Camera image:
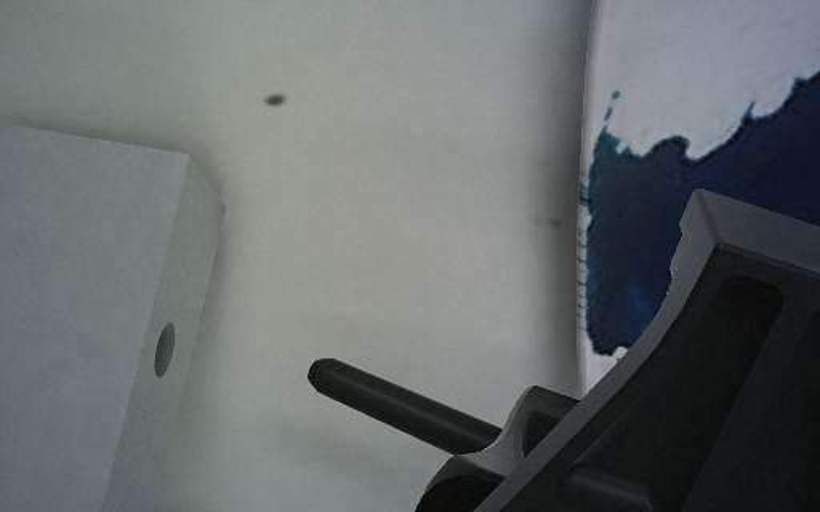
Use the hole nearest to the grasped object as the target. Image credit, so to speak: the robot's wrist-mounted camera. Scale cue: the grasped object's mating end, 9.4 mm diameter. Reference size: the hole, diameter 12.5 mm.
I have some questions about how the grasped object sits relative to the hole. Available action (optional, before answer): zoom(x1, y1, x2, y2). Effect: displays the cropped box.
zoom(90, 72, 530, 512)
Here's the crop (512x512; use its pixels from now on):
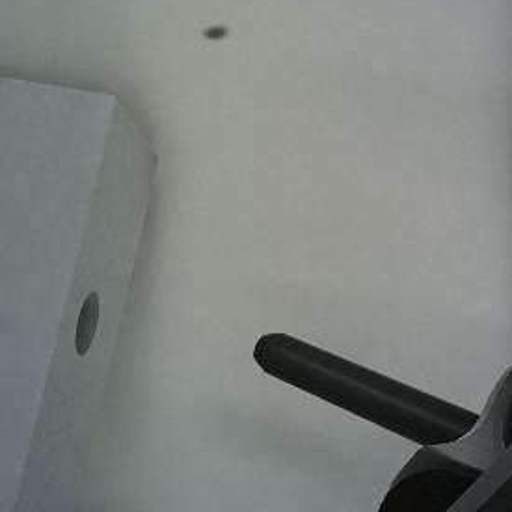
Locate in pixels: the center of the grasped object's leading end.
(256, 344)
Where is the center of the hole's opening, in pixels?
(87, 323)
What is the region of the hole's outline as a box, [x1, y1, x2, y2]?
[75, 291, 99, 355]
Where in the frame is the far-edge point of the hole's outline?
(97, 325)
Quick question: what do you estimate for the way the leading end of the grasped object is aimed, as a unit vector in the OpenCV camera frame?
[-0.91, -0.37, 0.18]
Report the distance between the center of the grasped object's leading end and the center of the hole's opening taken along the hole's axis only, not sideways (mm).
33.0 mm
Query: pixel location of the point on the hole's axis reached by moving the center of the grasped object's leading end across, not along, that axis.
(254, 353)
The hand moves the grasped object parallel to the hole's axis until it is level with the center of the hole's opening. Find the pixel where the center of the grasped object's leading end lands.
(89, 315)
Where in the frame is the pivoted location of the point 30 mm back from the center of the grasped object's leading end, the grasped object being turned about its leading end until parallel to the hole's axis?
(411, 372)
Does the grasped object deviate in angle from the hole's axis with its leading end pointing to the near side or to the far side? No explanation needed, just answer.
Far side
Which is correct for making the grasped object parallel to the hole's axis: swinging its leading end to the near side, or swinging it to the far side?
Near side
